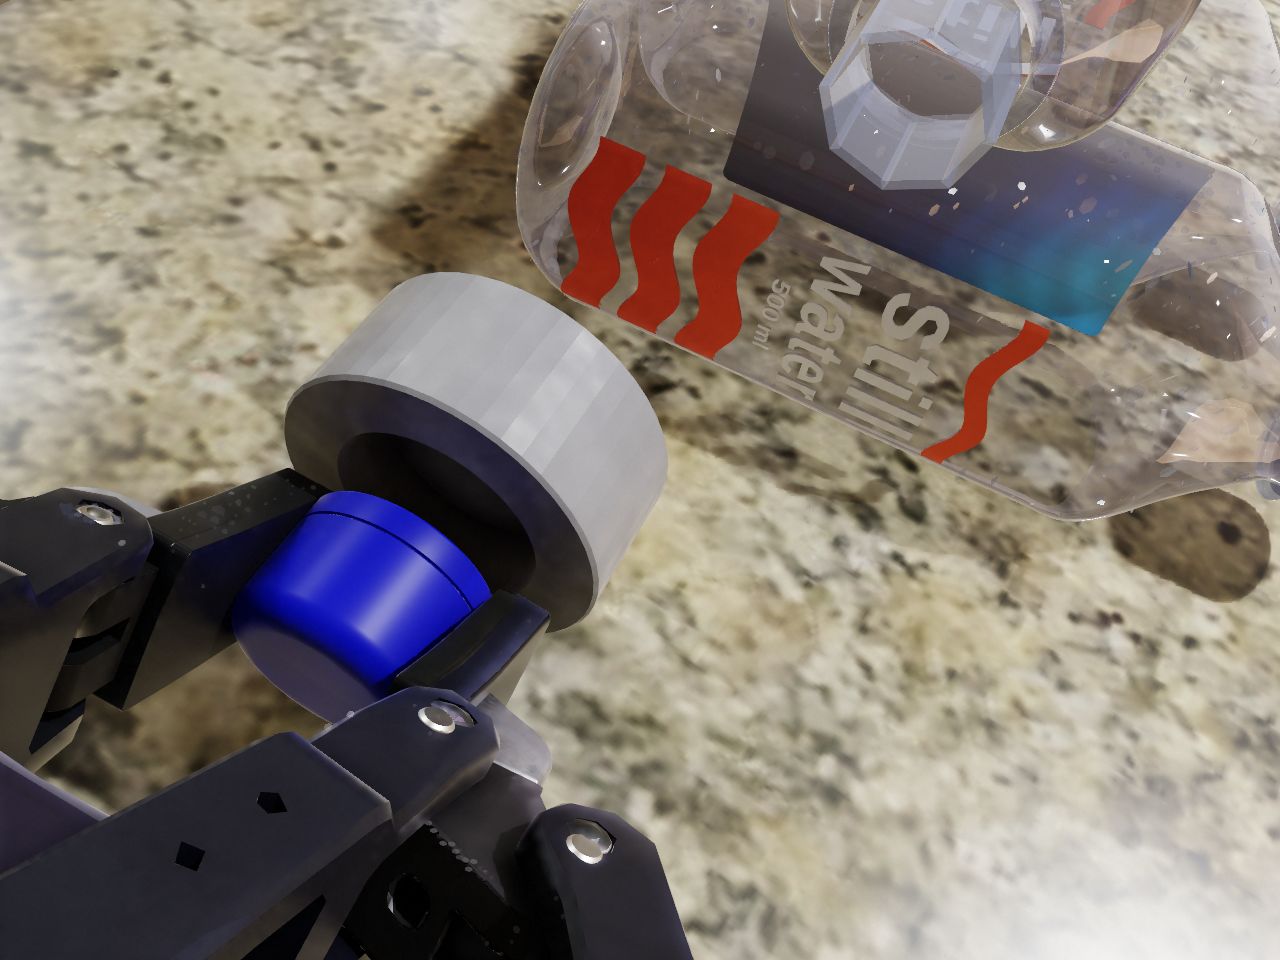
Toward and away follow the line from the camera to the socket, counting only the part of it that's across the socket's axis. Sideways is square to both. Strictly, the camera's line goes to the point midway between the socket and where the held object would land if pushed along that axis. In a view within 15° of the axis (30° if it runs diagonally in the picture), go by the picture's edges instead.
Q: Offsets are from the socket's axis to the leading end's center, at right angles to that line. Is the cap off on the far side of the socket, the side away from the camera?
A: Yes

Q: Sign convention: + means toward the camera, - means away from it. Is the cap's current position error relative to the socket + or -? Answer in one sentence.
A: The error is -.

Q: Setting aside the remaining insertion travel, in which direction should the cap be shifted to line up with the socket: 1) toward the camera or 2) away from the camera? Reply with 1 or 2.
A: 1
